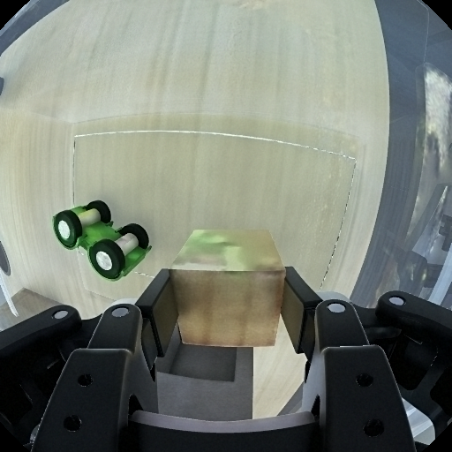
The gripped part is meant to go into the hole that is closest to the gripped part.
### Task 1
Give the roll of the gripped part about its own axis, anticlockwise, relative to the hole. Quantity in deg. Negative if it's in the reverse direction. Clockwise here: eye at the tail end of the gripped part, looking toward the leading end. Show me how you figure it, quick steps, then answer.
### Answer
Across its leading end, its midline runs from (191, 313) to (269, 314)
Matched to the hole, that would run from (192, 312) to (269, 315)
So it's rolled about 2° anticlockwise
Answer: 2
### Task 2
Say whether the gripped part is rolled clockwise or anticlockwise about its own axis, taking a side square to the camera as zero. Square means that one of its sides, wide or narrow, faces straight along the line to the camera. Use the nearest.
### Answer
Clockwise
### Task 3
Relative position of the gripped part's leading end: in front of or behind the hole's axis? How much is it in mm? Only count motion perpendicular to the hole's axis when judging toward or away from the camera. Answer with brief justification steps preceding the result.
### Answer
Leading end at (230, 315), hole at (199, 345)
Gap along the axis ≈ 23.6 mm
Pushed straight in, it lands at (230, 340)
Its miss has a component of 3.2 px away from the viewer
Scale that way ≈ 1.08 px/mm
Offset = 3.2 / 1.08 = 3.0 mm
Answer: Behind, 3.0 mm
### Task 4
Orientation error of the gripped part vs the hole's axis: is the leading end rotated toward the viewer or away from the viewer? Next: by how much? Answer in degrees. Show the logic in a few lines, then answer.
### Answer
Leading end at (230, 315)
30 mm back along its center line: (229, 273)
If it were straight, that would be at (230, 272)
The difference has a component of 0.3 px toward the viewer
At about 0.93 px/mm, that's 0.3 / 0.93 = 0.3 mm
Its tail end leans asin(0.3 / 30) = 1° that way, so its leading end points away from the viewer
Answer: Away, 1°
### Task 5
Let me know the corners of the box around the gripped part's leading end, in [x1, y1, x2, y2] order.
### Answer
[182, 290, 274, 346]
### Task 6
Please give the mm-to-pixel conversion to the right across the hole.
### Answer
1.5
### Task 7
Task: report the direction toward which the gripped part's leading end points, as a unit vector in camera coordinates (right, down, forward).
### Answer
[0.02, 0.96, 0.29]
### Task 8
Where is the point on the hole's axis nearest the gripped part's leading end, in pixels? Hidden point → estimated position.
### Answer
(196, 320)
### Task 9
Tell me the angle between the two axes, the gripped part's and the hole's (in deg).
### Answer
1°
